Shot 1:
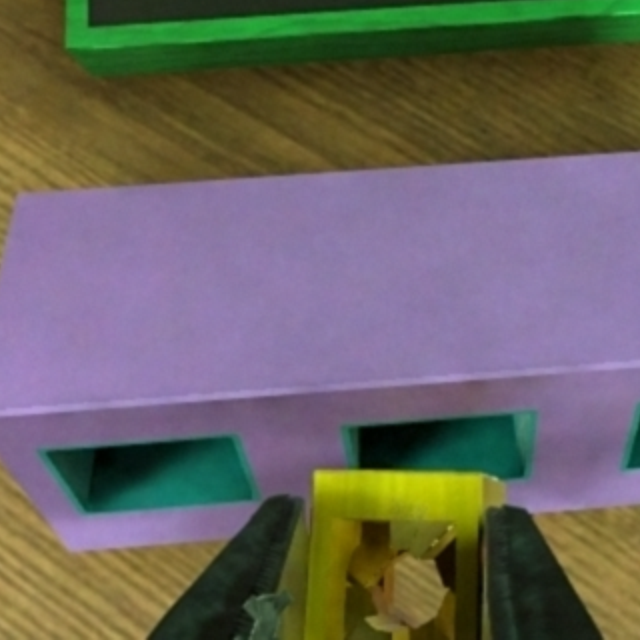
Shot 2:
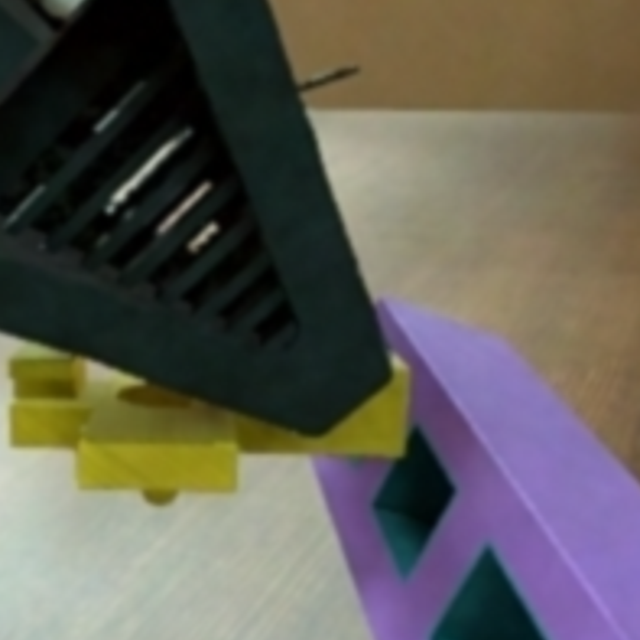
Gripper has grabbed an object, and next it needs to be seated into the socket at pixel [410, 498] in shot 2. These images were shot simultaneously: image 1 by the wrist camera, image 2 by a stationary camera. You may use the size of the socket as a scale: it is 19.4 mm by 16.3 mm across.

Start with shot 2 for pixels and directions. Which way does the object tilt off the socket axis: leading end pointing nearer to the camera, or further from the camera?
nearer
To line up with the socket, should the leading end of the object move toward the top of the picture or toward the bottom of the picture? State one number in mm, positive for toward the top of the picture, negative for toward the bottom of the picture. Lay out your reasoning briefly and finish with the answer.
Leading end at [396, 399], socket at [410, 498]
Gap along the axis ≈ 8.3 mm
Pushed straight in, it lands at [445, 415]
Its miss has a component of 89.9 px toward the top of the picture
Scale that way ≈ 6.6 px/mm
Offset = 89.9 / 6.6 = 13.6 mm
Final answer: -13.6
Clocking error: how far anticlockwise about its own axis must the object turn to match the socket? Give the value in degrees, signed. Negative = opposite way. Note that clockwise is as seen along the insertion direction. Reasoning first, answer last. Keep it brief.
Across its leading end, its midline runs from [394, 441] to [399, 356]
Matched to the socket, that would run from [392, 437] to [401, 359]
So it's rolled about 12° anticlockwise
Final answer: -12
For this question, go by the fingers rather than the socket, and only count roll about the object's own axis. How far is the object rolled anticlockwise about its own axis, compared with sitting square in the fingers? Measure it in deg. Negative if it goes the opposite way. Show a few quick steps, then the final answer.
Across its leading end, its midline runs from [394, 441] to [399, 356]
Square in the fingers, that would run from [392, 437] to [401, 359]
So it's rolled about 12° anticlockwise
Final answer: 12
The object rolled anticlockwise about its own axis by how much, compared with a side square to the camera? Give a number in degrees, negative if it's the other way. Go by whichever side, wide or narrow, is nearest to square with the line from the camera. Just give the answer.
-14
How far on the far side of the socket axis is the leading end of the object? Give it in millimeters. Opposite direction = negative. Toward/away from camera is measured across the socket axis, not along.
-2.8
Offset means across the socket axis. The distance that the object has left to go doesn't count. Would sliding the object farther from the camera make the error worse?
No
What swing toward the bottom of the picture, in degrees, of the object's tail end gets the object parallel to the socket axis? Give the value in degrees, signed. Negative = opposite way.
-16
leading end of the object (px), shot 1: [413, 475]
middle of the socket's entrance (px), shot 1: [440, 453]
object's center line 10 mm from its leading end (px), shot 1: [409, 587]
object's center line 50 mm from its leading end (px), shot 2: [61, 391]
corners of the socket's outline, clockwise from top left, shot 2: [416, 423], [456, 491], [404, 580], [371, 504]
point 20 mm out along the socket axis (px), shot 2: [292, 463]
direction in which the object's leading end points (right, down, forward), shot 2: [1.00, 0.02, 0.00]
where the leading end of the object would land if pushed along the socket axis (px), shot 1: [408, 397]
